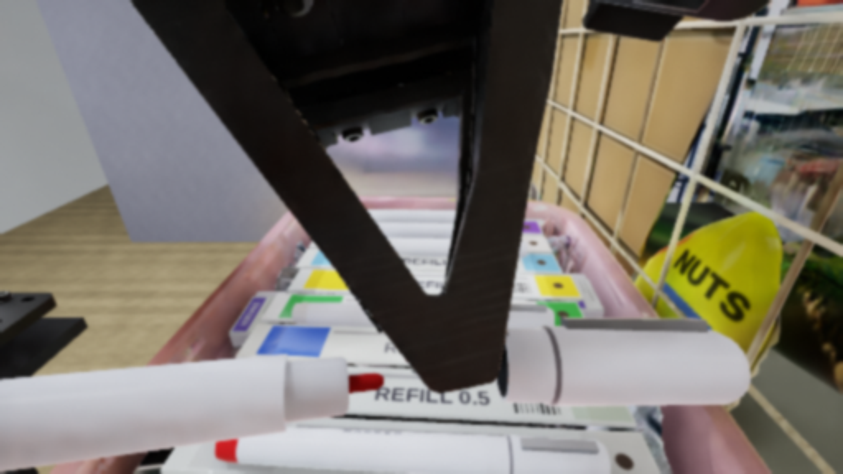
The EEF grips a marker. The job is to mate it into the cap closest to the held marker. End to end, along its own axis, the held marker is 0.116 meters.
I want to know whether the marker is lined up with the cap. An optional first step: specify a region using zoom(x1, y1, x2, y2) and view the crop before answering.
zoom(150, 64, 560, 474)
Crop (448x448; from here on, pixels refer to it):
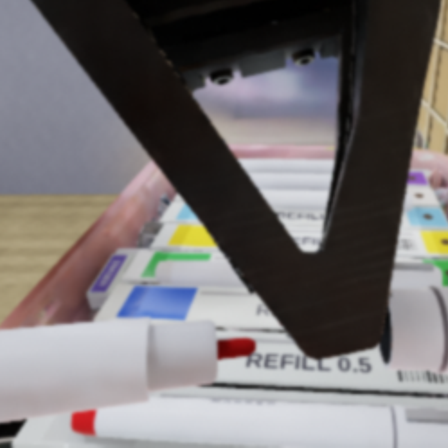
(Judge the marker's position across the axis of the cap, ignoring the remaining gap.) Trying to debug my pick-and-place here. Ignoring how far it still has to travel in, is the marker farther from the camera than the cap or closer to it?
Farther
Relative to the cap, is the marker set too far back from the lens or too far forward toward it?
Too far back from the lens, 4.2 mm.
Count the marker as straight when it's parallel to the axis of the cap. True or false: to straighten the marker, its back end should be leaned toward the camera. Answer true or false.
false
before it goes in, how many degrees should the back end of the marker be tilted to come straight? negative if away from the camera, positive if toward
-14°
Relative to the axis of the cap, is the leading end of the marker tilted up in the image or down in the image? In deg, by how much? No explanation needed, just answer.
up, 6 deg
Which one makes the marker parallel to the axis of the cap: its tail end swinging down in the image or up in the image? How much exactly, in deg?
up, 6 deg
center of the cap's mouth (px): (384, 328)
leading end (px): (256, 345)
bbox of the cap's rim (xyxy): [377, 293, 392, 364]
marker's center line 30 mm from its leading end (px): (69, 366)
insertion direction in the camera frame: [1.00, 0.01, 0.01]
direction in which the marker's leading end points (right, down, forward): [0.96, -0.01, 0.27]
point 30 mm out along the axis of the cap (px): (208, 326)
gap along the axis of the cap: 22.0 mm
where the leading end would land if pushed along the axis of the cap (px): (380, 346)
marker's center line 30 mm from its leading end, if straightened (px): (86, 344)
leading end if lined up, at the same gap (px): (255, 327)
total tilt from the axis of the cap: 15 deg
